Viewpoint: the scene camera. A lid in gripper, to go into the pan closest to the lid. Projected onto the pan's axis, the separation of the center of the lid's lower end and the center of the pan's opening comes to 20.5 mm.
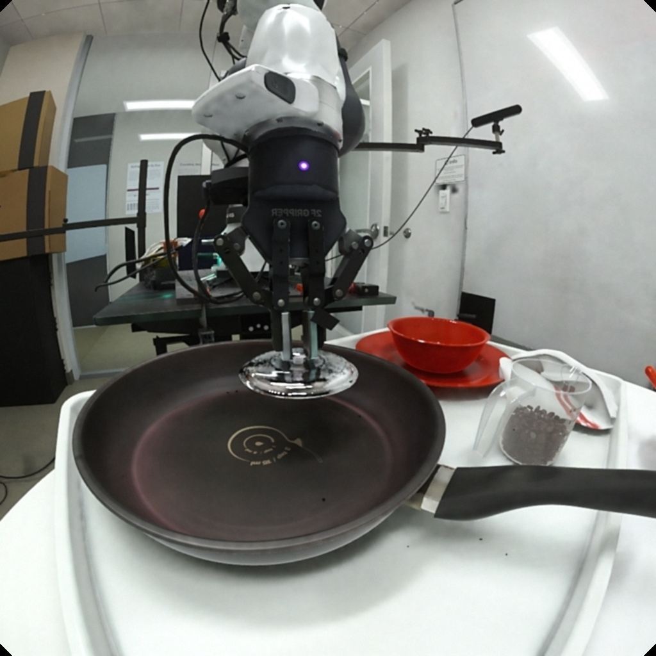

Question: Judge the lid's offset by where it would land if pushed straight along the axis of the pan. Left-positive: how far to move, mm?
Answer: 36.2 mm

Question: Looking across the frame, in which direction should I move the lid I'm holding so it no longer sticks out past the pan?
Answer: To the left.

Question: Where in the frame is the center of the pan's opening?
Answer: (255, 393)

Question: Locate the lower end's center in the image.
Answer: (298, 372)

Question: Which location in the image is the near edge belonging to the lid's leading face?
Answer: (304, 399)

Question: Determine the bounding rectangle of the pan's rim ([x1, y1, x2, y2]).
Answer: [79, 340, 438, 539]

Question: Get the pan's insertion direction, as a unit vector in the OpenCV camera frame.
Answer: [-0.03, 0.96, 0.26]

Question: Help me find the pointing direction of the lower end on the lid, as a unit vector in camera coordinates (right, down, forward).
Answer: [-0.02, 0.97, 0.25]

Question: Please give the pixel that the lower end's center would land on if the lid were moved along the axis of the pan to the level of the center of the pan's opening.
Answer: (298, 394)

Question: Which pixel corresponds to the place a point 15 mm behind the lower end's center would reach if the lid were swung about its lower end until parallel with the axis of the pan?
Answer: (298, 354)

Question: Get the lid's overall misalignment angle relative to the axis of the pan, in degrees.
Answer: 1 degree
